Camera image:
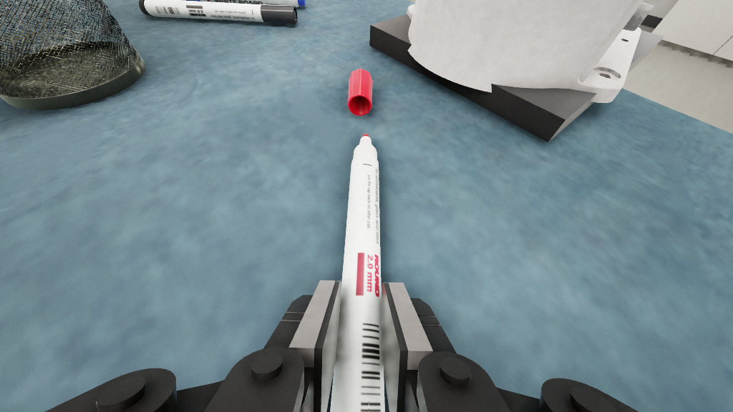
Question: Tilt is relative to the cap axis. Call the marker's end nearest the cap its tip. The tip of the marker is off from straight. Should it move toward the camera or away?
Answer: toward
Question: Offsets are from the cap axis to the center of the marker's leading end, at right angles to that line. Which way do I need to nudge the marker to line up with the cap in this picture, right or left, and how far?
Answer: Left, 4.2 mm
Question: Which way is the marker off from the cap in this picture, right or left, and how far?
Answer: Right, 4.2 mm
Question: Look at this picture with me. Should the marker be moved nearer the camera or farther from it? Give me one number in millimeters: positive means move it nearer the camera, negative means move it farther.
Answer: +3.3 mm
